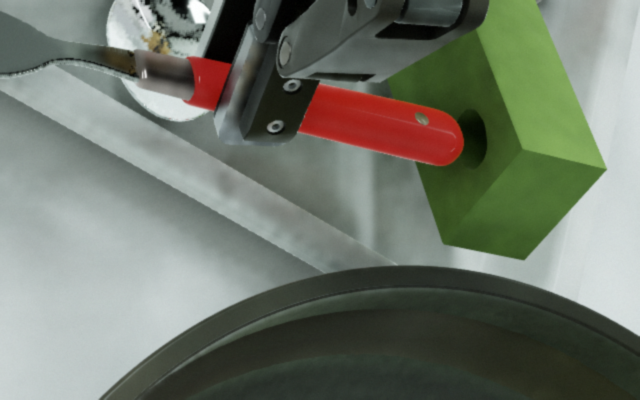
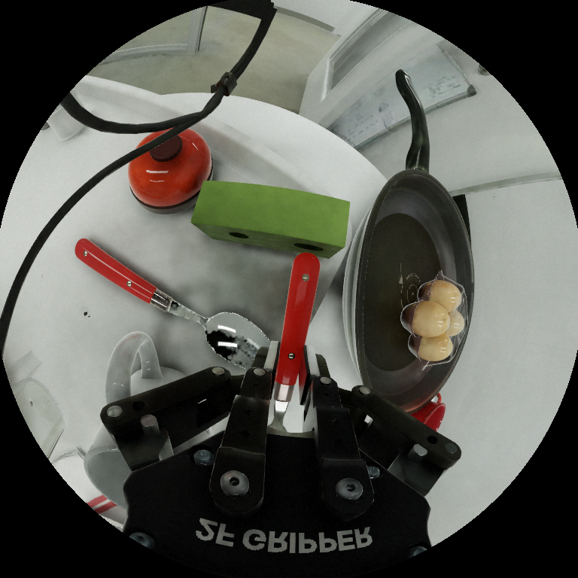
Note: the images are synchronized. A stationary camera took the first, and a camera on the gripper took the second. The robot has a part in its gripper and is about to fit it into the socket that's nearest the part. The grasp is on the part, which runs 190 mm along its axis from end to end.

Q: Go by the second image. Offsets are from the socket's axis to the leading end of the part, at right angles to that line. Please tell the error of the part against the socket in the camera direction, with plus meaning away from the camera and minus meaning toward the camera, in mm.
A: +2 mm
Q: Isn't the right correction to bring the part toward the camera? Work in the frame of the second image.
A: Yes
